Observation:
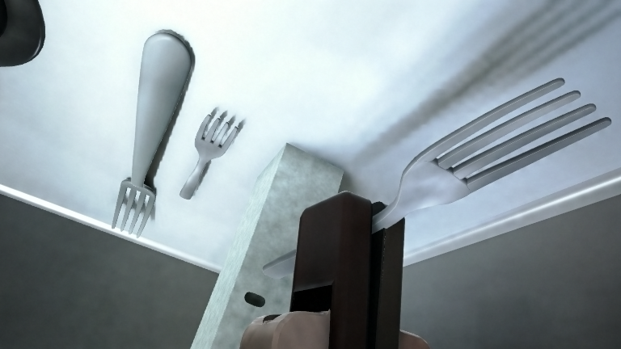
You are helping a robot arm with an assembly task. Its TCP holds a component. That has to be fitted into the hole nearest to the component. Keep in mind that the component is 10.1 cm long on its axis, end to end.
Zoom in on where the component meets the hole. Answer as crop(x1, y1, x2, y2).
crop(200, 240, 300, 340)
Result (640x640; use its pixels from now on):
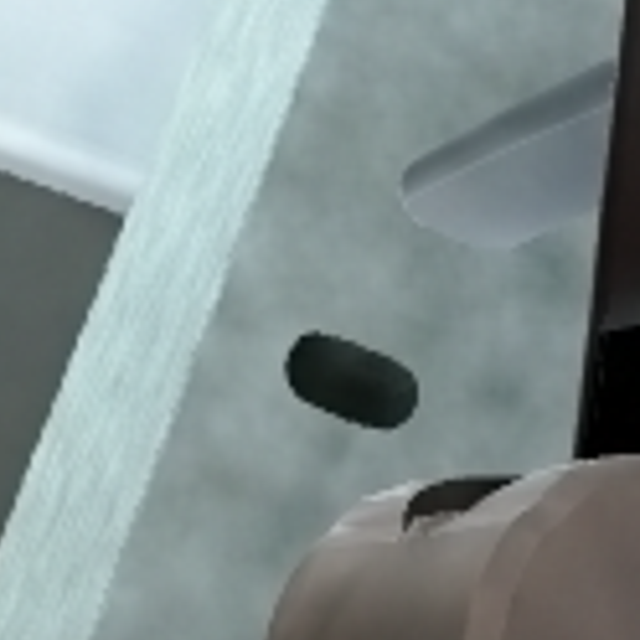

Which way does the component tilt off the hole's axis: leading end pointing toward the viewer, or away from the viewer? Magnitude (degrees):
toward, 9°

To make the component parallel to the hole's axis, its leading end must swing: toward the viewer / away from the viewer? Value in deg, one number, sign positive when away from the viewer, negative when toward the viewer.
9

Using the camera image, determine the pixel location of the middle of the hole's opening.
(351, 382)

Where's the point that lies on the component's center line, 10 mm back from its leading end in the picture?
(543, 163)

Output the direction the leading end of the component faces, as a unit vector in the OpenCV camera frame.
[-0.53, 0.40, 0.74]

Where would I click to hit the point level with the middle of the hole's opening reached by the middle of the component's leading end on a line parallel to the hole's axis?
(311, 288)

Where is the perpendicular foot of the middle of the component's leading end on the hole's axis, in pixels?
(490, 320)
